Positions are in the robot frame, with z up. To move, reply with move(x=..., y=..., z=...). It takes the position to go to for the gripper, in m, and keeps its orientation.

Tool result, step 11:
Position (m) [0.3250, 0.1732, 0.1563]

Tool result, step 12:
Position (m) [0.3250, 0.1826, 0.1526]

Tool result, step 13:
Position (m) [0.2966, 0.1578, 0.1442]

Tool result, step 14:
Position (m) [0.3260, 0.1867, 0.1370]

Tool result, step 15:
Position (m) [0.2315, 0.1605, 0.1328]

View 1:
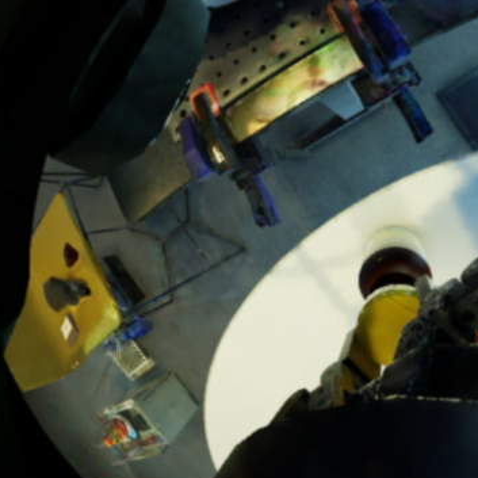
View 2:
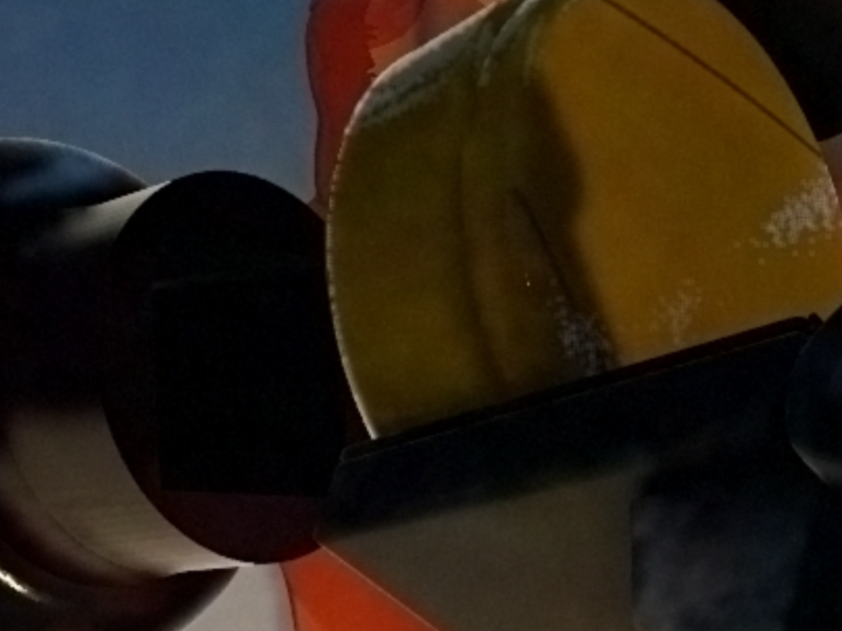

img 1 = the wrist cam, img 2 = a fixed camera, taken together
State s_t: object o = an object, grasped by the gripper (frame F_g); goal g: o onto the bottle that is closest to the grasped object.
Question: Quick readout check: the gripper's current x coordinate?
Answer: 0.2315

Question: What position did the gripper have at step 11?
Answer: [0.3250, 0.1732, 0.1563]
